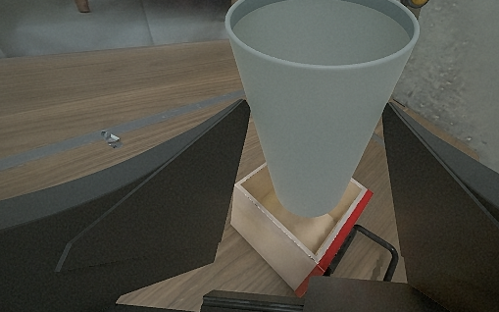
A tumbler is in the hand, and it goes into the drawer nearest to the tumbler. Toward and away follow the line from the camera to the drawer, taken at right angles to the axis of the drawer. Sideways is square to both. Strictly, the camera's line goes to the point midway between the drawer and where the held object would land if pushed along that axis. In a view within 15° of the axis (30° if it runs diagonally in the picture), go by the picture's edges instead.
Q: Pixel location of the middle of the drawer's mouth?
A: (305, 187)
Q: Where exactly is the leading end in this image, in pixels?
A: (309, 183)
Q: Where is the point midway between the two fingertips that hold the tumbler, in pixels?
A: (314, 105)
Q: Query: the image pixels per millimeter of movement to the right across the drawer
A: 0.9
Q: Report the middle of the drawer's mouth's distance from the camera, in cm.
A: 26.7 cm
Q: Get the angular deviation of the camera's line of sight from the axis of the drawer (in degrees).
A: 37
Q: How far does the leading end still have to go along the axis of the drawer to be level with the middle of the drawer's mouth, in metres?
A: 0.0228 m
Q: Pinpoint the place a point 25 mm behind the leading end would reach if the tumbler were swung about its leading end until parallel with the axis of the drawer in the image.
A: (316, 168)
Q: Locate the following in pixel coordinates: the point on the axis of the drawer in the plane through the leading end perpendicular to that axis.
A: (311, 175)
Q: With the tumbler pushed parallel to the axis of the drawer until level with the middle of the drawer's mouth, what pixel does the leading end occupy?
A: (303, 195)
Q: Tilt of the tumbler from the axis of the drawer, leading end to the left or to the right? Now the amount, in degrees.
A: 10° right
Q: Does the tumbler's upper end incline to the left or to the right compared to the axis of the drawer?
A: left
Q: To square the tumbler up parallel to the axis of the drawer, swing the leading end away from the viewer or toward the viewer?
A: toward
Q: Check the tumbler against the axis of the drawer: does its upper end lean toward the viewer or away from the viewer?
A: toward
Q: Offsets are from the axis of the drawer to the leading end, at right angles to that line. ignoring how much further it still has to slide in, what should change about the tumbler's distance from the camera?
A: make it farther
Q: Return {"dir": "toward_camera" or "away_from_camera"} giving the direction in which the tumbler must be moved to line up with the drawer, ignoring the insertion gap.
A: {"dir": "away_from_camera"}
